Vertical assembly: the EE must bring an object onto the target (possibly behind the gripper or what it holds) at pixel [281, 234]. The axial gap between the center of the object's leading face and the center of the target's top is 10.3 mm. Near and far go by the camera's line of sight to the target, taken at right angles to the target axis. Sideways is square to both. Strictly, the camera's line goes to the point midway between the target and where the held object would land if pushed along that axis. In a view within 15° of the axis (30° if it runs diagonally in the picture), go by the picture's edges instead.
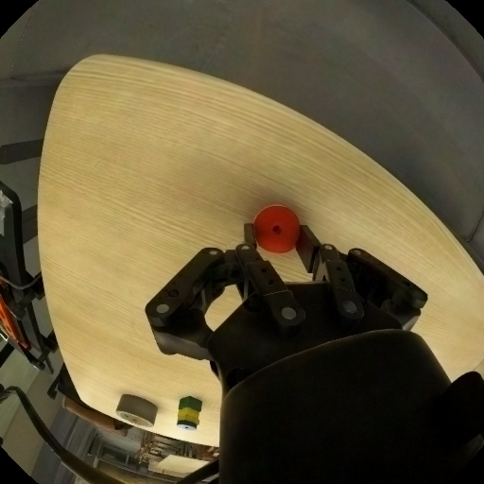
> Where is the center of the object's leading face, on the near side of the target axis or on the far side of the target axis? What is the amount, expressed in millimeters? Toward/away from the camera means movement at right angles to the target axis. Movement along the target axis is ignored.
near side, 12.8 mm
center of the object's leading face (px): (275, 227)
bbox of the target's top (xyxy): [260, 214, 302, 253]
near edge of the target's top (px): (274, 216)
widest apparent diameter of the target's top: 42 px
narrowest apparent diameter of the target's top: 38 px
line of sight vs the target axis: 24°
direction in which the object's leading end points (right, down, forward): [-0.02, -0.25, 0.97]
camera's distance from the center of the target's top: 18.8 cm
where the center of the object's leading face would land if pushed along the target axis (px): (273, 223)
